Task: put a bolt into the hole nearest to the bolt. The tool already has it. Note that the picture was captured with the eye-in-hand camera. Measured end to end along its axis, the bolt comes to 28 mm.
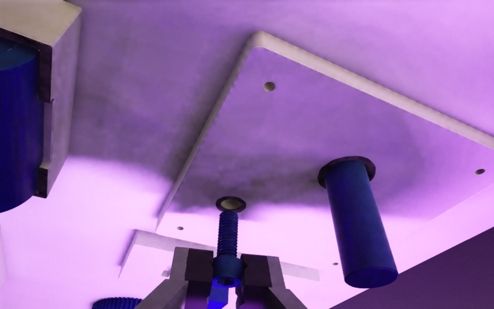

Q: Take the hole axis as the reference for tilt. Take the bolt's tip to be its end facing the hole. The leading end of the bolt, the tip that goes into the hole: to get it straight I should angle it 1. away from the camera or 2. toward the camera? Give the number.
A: 1
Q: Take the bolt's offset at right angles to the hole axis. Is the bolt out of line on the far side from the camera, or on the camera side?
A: On the far side from the camera, 1.5 mm.
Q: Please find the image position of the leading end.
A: (229, 215)
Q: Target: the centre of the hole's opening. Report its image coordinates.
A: (230, 205)
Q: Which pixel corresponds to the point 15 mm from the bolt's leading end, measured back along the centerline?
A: (227, 249)
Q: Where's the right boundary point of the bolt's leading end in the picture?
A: (238, 216)
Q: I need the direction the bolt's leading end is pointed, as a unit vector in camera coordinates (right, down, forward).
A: [0.01, -0.76, 0.65]
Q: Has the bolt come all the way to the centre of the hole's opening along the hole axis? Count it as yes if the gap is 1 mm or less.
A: No
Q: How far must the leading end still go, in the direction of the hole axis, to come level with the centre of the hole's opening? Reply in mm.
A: 4.3 mm
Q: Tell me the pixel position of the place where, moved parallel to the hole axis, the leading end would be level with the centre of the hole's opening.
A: (229, 207)
